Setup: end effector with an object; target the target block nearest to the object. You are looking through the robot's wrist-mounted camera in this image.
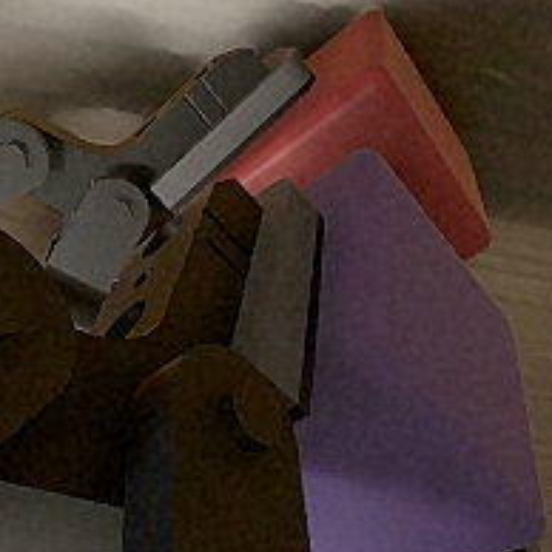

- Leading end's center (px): [344, 303]
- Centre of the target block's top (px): [350, 226]
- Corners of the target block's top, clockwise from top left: [199, 205], [378, 66], [496, 246], [329, 342]
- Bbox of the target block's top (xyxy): [199, 66, 496, 342]
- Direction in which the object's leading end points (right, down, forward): [0.09, -0.71, 0.69]
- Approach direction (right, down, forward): [0.05, -0.67, 0.74]
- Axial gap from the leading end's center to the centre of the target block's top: 21.5 mm
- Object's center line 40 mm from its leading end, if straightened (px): [338, 494]
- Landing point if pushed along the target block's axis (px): [346, 238]
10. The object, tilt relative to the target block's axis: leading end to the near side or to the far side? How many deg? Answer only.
Near side, 3.5°
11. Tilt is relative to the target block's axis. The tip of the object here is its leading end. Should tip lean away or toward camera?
away
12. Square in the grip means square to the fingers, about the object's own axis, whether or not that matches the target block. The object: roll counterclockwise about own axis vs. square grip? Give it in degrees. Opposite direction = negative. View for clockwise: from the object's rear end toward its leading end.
0.6
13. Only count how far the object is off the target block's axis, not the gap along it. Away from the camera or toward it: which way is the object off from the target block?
away
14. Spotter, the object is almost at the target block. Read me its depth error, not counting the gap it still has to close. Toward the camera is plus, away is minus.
-2.6 mm
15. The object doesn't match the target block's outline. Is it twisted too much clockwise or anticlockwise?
anticlockwise
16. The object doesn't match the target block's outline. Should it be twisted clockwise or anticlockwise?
clockwise
